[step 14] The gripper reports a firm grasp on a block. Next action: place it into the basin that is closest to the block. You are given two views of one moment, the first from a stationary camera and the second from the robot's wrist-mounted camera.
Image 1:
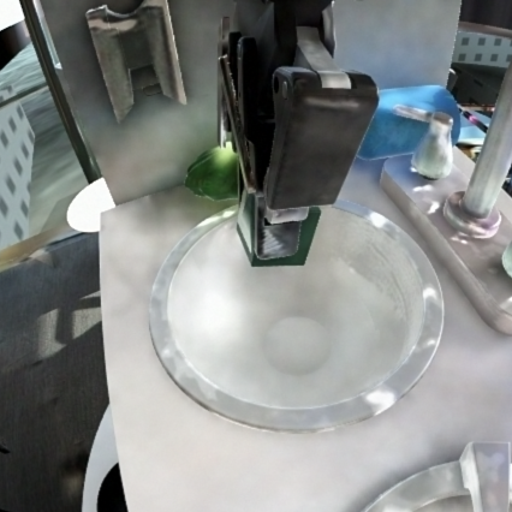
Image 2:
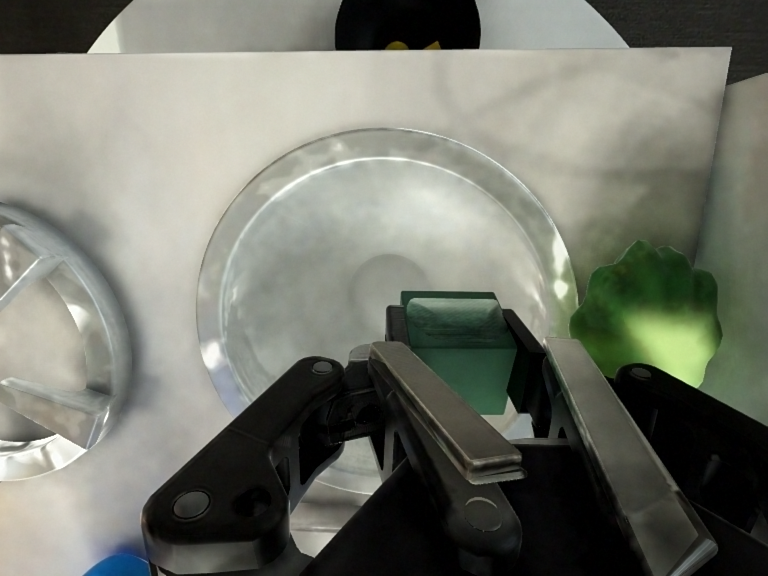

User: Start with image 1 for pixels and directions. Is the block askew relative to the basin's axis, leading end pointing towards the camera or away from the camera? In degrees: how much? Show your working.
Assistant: If it were straight, the block would be seen about 46° from end-on
It's seen about 56° from end-on
Its back end leans 56 - 46 = 10° away from the camera, so its leading end points towards the camera
Answer: towards, 10 deg

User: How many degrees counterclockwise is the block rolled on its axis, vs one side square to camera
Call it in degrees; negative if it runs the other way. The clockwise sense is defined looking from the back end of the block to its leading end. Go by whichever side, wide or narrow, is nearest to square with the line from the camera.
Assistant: +24

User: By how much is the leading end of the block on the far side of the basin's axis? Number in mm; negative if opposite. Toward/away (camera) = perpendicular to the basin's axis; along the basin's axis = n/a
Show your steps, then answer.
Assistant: Image 1: leading end at (269, 247), basin at (295, 284)
Image 2: leading end at (443, 322), basin at (381, 330)
Let g be the gap along the axis, d the offset away from image 1's camera, and s the offset to the right in image 1
s ≈ -13.6 mm
In image 1 it looks 21.7 mm out along the axis: 0.64 g + 0.77 d + 0.04 s = 21.7
In image 2 it looks 24.1 mm across the axis (right is positive): 1.0 d - 0.09 s = 24.1
Solving: g = 7.2 mm, d = 22.9 mm
Answer: +22.9

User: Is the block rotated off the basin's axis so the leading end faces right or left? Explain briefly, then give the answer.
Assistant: Leading end at (269, 247)
10 mm back along its center line: (272, 232)
If it were straight, that would be at (267, 234)
The difference has a component of 4.7 px right
At about 1.82 px/mm, that's 4.7 / 1.82 = 2.6 mm
Its back end leans asin(2.6 / 10) = 15° that way, so its leading end points left
Answer: left
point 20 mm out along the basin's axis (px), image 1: (295, 259)
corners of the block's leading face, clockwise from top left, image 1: (235, 229), (284, 229), (304, 266), (251, 268)
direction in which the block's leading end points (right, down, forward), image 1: [-0.21, 0.64, 0.74]
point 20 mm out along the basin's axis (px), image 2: (378, 347)
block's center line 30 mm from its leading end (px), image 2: (455, 371)
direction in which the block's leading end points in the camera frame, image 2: [-0.02, -0.50, 0.86]
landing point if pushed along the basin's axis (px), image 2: (442, 317)
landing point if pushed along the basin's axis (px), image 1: (269, 255)
